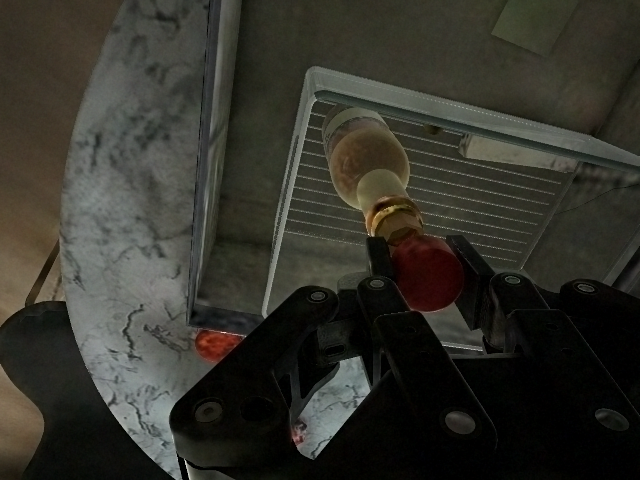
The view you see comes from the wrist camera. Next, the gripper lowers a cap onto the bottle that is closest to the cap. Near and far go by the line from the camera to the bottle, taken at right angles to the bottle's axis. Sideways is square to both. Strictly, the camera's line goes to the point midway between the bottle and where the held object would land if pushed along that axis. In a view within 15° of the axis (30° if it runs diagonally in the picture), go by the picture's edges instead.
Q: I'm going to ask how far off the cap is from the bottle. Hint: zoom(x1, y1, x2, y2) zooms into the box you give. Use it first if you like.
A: zoom(350, 180, 480, 310)
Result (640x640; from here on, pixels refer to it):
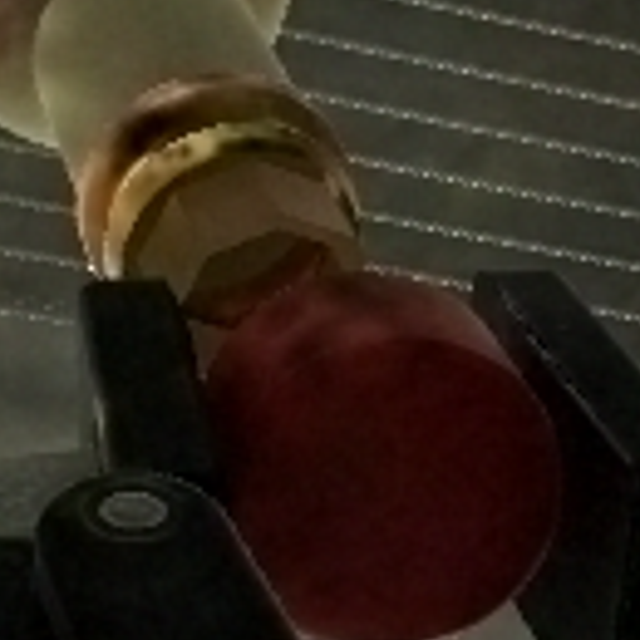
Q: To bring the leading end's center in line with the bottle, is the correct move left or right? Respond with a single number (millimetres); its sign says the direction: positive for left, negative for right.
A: 2
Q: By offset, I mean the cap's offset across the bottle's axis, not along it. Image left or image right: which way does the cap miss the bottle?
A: Image right
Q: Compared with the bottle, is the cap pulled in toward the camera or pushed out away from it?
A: Pulled in
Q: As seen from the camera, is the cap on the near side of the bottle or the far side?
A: near
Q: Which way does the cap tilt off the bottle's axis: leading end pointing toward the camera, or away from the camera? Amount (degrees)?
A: 9.9° away
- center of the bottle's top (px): (268, 311)
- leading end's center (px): (352, 421)
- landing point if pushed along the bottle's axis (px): (274, 264)
